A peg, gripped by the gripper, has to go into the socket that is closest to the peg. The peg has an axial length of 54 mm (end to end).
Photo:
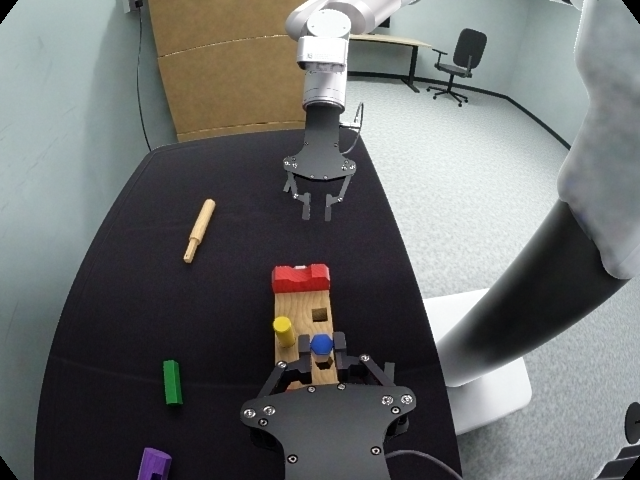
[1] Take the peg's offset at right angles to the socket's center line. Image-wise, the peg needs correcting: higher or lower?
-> Lower

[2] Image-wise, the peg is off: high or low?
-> High

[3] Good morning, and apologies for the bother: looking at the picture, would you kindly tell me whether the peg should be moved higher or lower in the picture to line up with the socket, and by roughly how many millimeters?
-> Lower, by 1.9 mm

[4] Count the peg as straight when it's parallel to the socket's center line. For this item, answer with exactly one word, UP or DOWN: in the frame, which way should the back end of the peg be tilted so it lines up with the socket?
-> UP

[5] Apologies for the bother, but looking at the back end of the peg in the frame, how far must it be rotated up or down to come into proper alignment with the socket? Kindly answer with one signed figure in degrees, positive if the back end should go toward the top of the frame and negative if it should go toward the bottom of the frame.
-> +9°

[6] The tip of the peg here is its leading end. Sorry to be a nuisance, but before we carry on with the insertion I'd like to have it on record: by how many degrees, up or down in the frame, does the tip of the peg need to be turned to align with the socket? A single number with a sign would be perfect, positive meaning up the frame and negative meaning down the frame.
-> -9°

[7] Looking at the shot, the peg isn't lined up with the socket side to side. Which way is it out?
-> Left
